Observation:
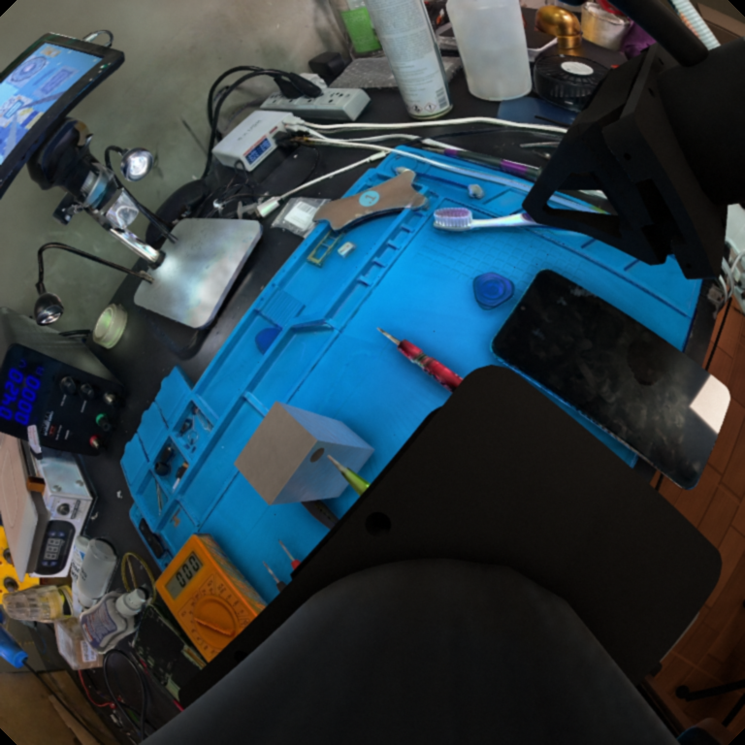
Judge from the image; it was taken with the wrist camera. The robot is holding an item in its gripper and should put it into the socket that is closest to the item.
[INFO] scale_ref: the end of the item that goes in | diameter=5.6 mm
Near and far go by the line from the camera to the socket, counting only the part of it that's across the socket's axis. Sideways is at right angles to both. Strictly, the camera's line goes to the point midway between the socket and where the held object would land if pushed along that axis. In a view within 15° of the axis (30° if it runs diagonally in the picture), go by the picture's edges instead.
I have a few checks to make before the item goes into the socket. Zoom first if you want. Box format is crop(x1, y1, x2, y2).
crop(270, 420, 370, 520)
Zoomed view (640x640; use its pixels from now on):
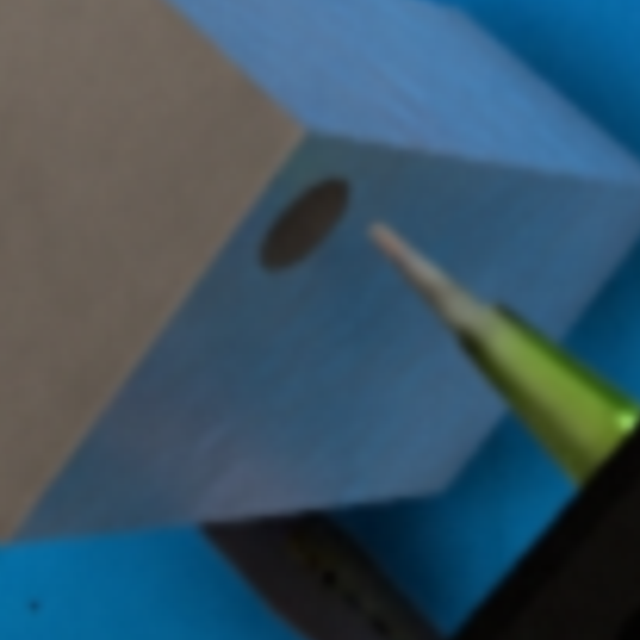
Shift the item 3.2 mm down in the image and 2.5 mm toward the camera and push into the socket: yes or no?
Yes. It's already straight, so go ahead.
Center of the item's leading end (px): (373, 228)
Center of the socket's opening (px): (305, 224)
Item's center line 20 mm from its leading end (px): (569, 410)
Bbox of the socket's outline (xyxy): [259, 177, 350, 271]
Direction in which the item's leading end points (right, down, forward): [-0.72, -0.55, 0.42]
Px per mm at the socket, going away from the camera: 5.6
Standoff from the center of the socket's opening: 3.0 mm
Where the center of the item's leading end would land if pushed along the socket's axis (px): (345, 202)
